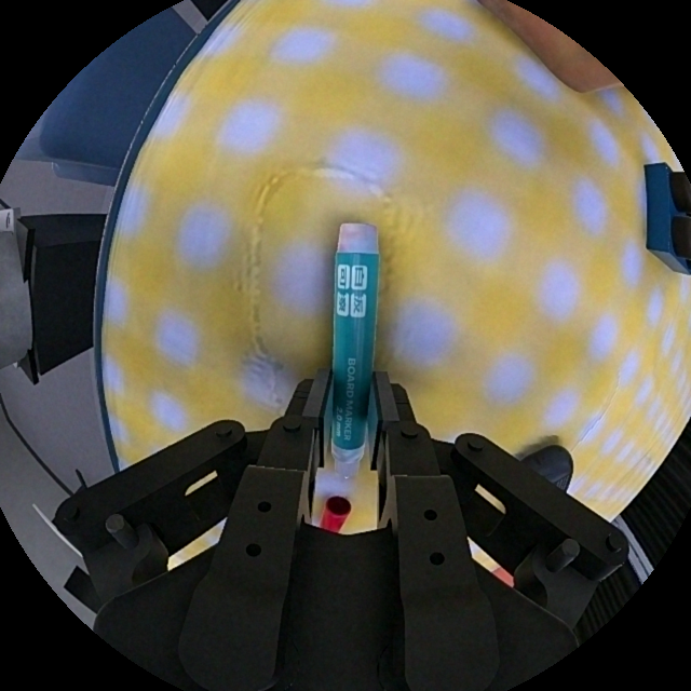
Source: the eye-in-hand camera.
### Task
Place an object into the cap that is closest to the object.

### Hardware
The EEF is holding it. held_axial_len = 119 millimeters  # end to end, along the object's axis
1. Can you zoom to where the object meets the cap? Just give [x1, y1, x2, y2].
[260, 390, 430, 560]
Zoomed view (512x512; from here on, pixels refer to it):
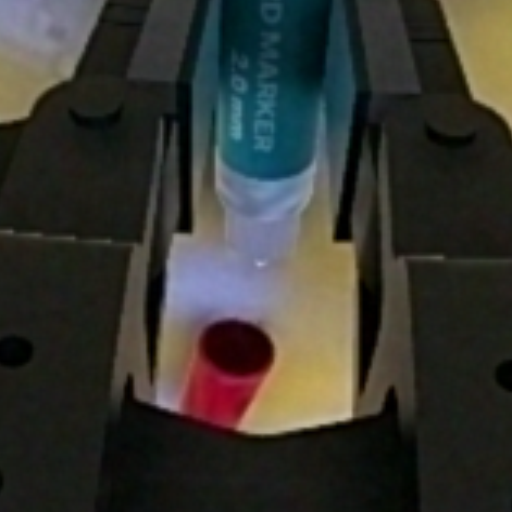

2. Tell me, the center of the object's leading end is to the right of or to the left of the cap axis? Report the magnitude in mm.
1.8 mm left

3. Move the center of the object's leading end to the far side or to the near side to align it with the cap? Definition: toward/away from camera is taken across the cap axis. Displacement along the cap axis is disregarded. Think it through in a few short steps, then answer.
Leading end at x=259, y=262, cap at x=237, y=348
Gap along the axis ≈ 31.6 mm
Pushed straight in, it lands at x=224, y=356
Its miss has a component of 11.8 px to the near side
Scale that way ≈ 3.78 px/mm
Offset = 11.8 / 3.78 = 3.1 mm
=> Far side
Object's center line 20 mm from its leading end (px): x=264, y=182
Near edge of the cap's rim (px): x=227, y=372
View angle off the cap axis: 36°
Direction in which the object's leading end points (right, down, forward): [-0.04, 0.94, 0.34]
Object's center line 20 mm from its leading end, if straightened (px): x=287, y=185
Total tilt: 11°
